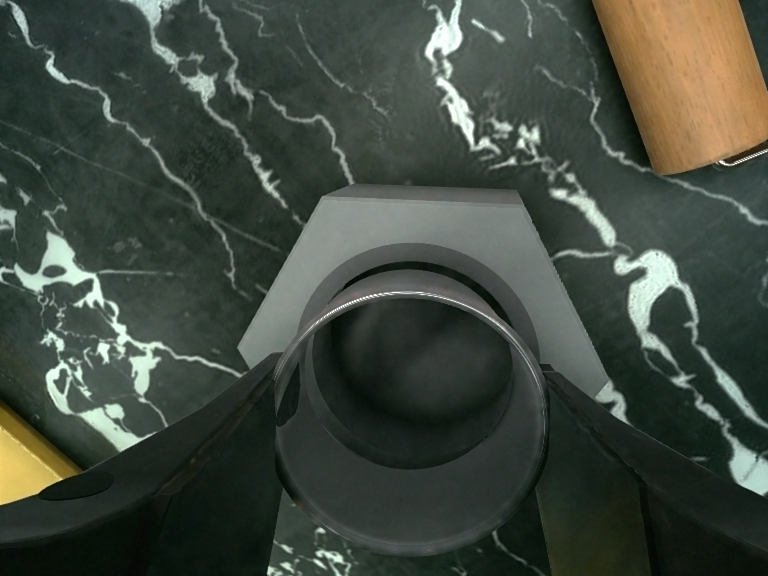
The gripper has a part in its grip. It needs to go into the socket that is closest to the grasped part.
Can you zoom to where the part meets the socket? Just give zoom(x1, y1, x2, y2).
zoom(220, 150, 560, 490)
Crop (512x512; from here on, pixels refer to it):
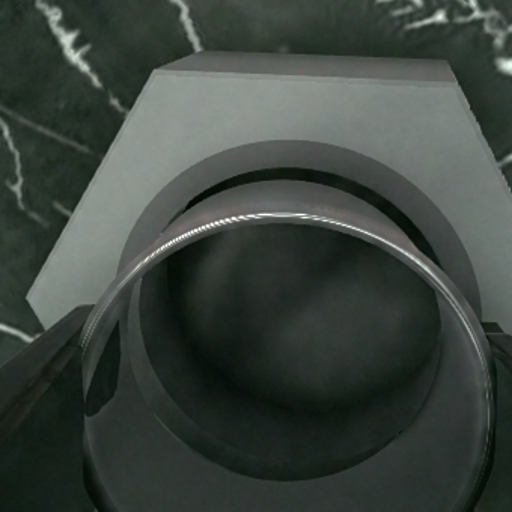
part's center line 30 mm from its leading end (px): [281, 406]
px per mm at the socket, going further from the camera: 4.9

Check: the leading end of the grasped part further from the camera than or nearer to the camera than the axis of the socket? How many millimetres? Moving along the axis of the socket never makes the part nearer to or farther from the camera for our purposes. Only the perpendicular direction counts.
0 mm
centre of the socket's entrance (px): [291, 321]

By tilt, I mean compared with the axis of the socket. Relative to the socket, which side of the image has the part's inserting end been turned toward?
Left
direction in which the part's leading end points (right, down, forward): [0.05, -0.19, 0.98]

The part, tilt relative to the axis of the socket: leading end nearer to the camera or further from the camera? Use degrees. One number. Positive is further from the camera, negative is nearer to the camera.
+6
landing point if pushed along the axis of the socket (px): [288, 320]
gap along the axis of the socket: 8 mm
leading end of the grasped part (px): [282, 336]
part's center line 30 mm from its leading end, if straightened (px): [255, 418]
